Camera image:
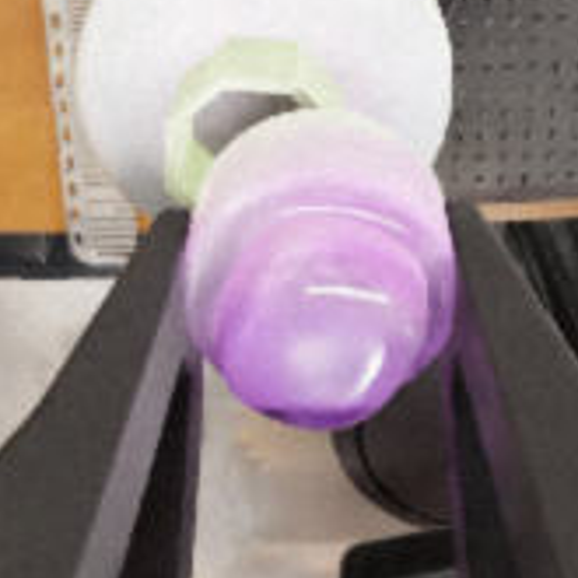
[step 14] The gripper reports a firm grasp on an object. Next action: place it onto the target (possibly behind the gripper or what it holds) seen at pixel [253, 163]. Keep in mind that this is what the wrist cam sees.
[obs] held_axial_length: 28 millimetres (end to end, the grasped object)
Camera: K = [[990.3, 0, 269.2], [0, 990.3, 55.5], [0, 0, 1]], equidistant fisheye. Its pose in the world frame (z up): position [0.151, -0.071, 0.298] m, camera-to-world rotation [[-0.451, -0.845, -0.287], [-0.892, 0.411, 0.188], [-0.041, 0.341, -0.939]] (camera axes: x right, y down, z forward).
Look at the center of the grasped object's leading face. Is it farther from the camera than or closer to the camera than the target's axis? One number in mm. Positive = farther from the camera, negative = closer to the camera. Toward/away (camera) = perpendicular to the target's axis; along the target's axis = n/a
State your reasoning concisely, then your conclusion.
Leading end at (320, 218), target at (253, 163)
Gap along the axis ≈ 7.2 mm
Pushed straight on, it lands at (320, 188)
Its miss has a component of 21.8 px farther from the camera
Scale that way ≈ 7.58 px/mm
Offset = 21.8 / 7.58 = 2.9 mm
Answer: +2.9
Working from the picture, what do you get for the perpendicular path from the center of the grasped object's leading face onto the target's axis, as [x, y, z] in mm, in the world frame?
[6.4, 5.6, 0.0]
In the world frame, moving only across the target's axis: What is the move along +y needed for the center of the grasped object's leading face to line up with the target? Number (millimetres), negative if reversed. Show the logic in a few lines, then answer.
Move right ≈ -8.0 mm, along [-0.49, -0.87, 0.00]
Move farther from the camera ≈ -2.9 mm, along [-0.87, 0.49, 0.00]
y: -8.0 × -0.87 + -2.9 × 0.49 = 5.5 mm
Answer: +5.5
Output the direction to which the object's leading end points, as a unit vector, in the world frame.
[-0.01, -0.01, -1.00]
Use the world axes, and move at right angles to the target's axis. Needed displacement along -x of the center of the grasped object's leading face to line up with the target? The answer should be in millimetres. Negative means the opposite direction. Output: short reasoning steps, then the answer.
Move right ≈ -8.0 mm, along [-0.49, -0.87, 0.00]
Move farther from the camera ≈ -2.9 mm, along [-0.87, 0.49, 0.00]
x: -8.0 × -0.49 + -2.9 × -0.87 = 6.4 mm
Answer: -6.4
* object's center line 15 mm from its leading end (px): (318, 291)
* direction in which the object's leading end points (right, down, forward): [0.06, -0.33, 0.94]
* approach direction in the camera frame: [0.04, -0.34, 0.94]
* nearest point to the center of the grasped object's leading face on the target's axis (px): (249, 191)
